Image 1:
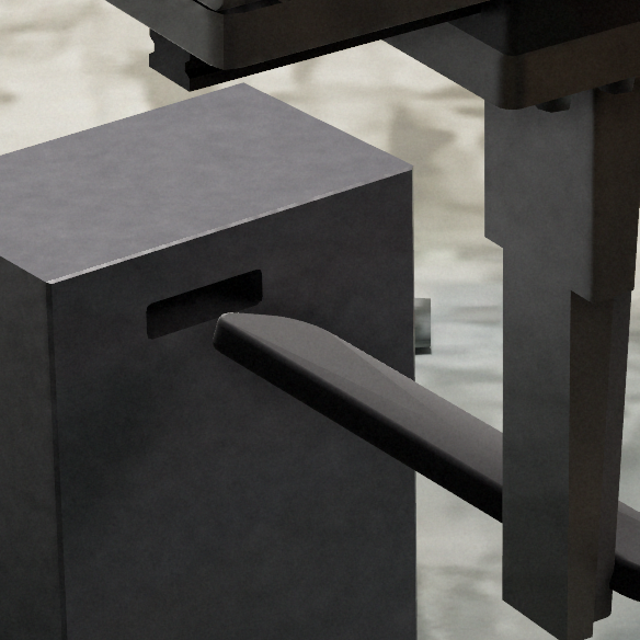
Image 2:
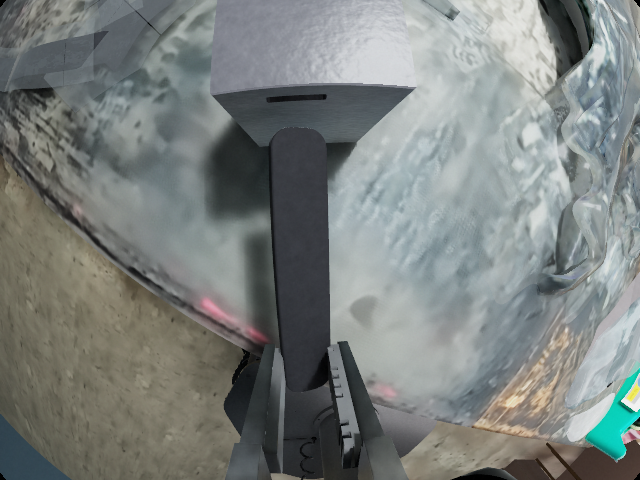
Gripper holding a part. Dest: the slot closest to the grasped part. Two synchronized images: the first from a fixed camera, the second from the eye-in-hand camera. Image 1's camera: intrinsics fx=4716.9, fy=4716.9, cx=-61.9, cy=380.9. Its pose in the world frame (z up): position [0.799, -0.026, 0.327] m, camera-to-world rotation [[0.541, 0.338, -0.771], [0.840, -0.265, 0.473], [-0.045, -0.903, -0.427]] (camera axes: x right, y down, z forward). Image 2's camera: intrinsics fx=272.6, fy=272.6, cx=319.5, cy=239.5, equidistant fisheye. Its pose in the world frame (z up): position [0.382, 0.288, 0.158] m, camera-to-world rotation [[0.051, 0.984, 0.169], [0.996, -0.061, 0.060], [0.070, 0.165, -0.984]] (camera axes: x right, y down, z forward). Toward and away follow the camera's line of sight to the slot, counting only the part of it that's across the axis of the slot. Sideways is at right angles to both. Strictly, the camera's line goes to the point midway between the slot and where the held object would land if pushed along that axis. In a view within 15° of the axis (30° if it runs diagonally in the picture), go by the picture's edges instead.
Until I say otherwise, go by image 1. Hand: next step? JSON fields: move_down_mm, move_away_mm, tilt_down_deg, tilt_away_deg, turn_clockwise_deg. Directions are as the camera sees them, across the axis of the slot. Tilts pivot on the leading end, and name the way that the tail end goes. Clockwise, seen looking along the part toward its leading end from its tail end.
{"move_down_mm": 0.2, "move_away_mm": 0.2, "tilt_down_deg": -1, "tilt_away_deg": 1, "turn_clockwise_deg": -20}
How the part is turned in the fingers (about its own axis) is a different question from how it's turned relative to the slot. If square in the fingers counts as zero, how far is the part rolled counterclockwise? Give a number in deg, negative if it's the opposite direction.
-19
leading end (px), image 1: (250, 327)
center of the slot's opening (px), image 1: (204, 304)
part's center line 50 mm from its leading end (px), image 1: (492, 471)
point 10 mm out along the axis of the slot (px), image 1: (251, 330)
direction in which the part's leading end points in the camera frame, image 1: [-0.52, -0.35, 0.78]
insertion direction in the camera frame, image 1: [-0.54, -0.34, 0.77]
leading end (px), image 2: (297, 128)
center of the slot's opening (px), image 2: (296, 98)
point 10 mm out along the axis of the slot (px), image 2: (297, 129)
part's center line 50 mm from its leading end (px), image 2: (302, 294)
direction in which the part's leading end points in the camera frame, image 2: [-0.02, -0.99, -0.17]
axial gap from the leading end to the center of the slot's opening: 9.7 mm
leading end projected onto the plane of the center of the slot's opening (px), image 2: (296, 97)
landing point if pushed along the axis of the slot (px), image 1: (204, 301)
